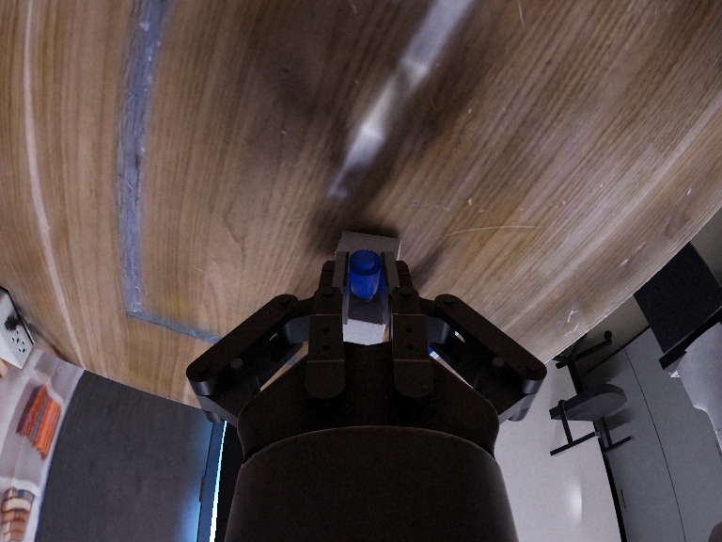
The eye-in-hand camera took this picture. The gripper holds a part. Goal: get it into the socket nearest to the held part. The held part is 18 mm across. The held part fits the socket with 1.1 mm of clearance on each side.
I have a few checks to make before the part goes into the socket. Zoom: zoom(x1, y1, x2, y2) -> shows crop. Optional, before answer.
zoom(310, 230, 410, 330)
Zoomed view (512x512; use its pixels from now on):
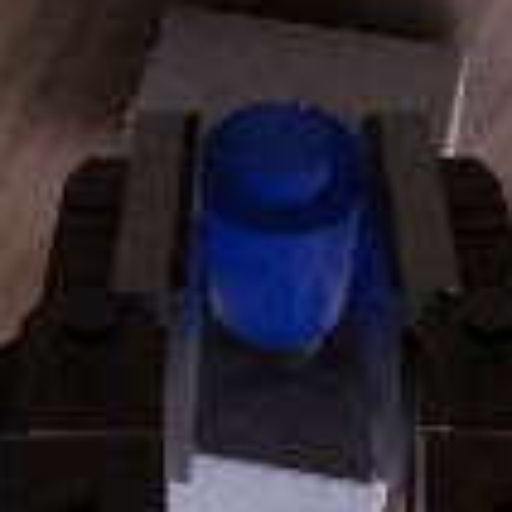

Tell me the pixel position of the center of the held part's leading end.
[278, 292]

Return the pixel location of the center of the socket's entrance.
[233, 323]

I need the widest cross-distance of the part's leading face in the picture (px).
136 px

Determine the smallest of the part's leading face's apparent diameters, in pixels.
111 px

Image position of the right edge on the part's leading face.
[346, 294]

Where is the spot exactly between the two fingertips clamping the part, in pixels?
[281, 220]

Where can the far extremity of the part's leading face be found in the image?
[279, 237]

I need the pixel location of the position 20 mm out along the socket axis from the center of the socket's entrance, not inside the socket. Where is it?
[234, 200]

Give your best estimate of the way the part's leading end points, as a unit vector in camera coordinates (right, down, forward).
[-0.01, 0.59, 0.81]

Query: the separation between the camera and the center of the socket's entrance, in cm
21.2 cm

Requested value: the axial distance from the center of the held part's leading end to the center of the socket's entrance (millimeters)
3.2 mm

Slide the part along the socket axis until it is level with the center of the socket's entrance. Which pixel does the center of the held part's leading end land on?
[277, 311]

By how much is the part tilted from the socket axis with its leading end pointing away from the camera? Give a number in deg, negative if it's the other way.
+9

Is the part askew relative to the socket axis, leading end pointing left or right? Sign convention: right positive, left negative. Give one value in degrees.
0

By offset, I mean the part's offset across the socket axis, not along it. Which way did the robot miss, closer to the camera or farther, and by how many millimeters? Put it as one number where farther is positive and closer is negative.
+2.0 mm

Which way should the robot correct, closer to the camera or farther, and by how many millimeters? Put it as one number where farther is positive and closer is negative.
-2.0 mm
